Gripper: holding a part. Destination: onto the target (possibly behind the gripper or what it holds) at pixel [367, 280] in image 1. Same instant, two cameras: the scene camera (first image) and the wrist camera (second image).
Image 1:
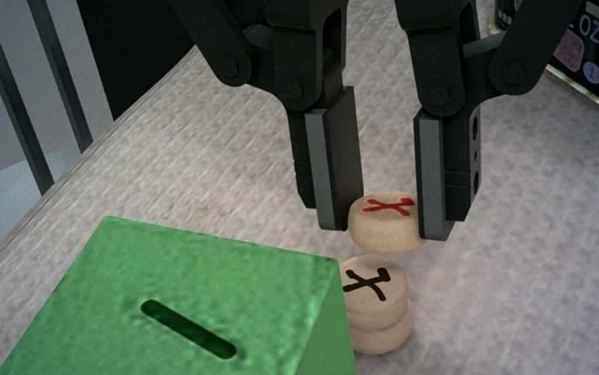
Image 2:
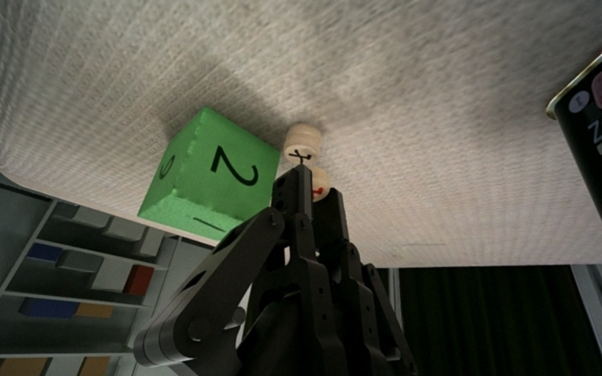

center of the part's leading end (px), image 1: (391, 237)
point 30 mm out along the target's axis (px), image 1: (360, 208)
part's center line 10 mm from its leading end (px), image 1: (390, 205)
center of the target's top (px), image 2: (300, 156)
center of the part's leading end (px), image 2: (310, 179)
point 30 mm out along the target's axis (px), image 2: (295, 196)
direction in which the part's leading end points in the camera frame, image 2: [-0.07, -0.71, 0.70]
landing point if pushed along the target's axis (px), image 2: (312, 158)
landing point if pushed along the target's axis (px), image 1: (393, 274)
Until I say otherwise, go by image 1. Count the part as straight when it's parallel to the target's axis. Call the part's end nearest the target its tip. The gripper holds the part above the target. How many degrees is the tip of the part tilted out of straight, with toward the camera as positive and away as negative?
+20°
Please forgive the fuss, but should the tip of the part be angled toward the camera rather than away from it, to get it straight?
No
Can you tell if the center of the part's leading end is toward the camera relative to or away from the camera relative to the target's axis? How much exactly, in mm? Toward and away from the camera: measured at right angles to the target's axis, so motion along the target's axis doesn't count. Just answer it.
away, 2 mm
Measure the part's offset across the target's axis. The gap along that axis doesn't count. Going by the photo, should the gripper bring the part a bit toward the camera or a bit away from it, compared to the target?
A bit toward the camera, 2 mm.
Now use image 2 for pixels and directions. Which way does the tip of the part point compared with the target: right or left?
Left
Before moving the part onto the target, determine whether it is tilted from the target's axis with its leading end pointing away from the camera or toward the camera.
away
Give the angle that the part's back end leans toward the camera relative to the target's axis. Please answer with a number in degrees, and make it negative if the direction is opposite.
18
